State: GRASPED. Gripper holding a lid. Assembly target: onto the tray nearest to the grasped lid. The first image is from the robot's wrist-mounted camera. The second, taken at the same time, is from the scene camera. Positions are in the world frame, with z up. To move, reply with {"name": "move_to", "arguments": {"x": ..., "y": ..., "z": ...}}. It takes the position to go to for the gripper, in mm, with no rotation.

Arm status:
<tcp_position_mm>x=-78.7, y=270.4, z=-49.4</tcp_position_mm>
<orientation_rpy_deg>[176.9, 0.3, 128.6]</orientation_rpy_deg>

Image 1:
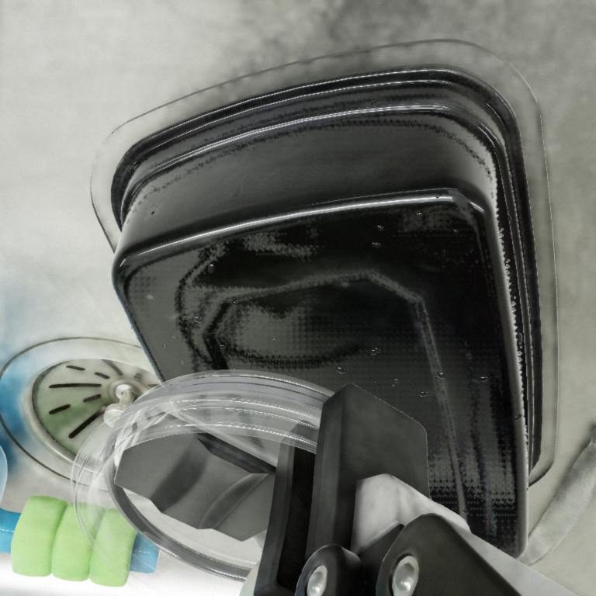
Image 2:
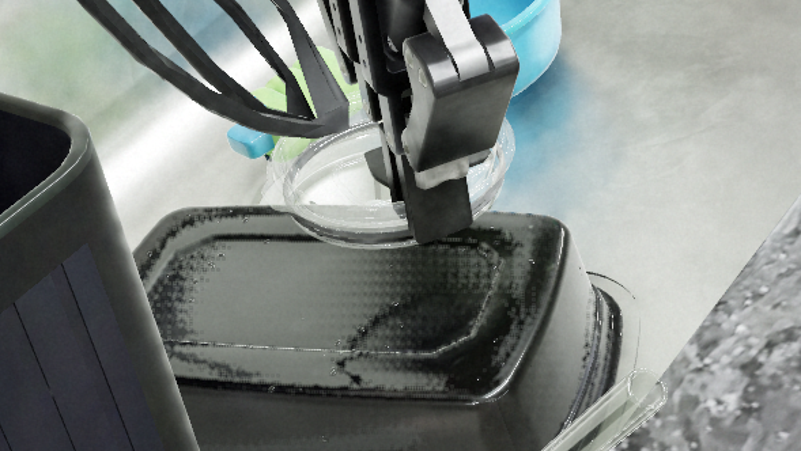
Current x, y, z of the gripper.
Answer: x=-78.7, y=270.4, z=-49.4
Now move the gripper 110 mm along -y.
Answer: {"name": "move_to", "arguments": {"x": -78.7, "y": 160.4, "z": -49.4}}
